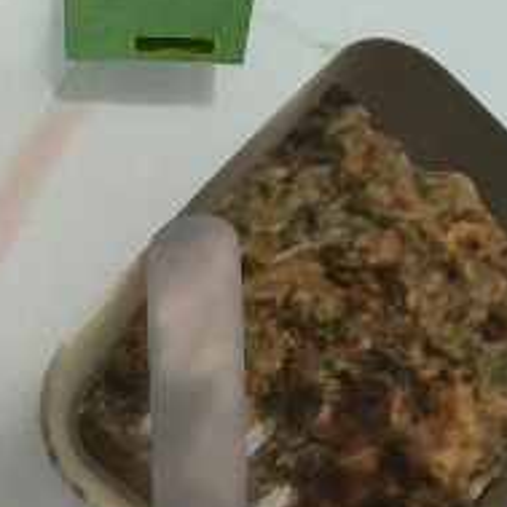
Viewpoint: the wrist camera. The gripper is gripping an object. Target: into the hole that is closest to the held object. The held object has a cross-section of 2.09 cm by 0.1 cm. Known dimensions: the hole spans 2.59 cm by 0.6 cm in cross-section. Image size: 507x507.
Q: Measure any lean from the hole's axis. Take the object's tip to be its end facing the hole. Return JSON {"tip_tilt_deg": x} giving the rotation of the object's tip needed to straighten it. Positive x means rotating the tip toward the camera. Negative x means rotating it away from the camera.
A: {"tip_tilt_deg": -6}
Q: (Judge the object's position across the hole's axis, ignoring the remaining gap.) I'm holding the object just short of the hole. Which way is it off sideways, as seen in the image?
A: Left.
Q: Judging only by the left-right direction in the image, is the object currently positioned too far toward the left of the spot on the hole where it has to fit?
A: Yes
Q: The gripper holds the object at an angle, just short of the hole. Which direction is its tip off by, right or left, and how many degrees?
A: Right, 4 degrees
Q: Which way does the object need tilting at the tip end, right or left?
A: Left
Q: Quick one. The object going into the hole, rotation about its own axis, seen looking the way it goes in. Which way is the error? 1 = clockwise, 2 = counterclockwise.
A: 2
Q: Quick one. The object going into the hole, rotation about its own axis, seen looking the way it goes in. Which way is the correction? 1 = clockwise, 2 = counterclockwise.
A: 1
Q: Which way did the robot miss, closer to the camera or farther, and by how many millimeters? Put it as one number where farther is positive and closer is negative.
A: +2.9 mm
